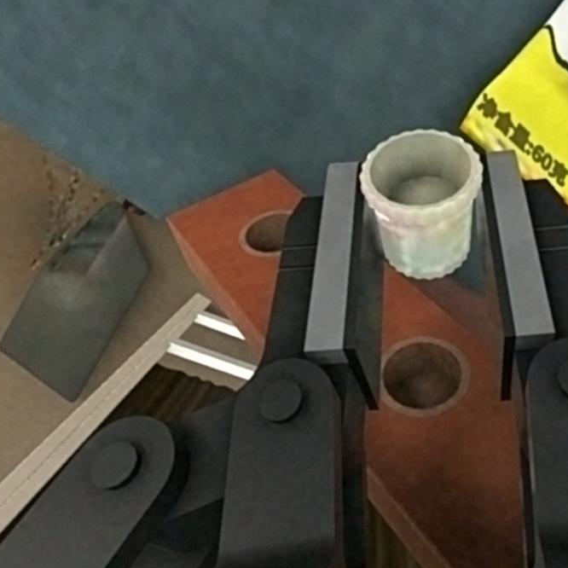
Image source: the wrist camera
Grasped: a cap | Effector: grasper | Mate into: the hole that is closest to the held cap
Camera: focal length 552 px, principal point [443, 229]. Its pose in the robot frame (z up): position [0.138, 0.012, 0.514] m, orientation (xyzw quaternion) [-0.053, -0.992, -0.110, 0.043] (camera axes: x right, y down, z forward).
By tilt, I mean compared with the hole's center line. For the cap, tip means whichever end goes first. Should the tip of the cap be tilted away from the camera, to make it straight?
No
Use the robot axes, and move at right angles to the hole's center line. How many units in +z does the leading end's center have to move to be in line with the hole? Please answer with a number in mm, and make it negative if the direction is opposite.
3
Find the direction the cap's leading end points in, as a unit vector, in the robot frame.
[-0.04, 0.79, -0.61]
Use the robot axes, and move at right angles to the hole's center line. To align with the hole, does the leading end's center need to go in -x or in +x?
+x
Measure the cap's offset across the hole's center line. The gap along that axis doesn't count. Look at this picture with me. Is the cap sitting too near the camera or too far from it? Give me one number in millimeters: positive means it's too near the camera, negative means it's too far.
-4 mm
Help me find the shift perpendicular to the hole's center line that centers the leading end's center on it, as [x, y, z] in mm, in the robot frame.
[3.7, 1.7, 3.2]
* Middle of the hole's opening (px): [422, 373]
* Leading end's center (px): [427, 248]
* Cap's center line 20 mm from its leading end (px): [417, 175]
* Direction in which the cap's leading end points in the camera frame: [0.06, 0.63, 0.77]
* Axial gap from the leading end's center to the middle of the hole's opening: 35 mm
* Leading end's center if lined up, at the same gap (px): [410, 264]
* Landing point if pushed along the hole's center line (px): [436, 358]
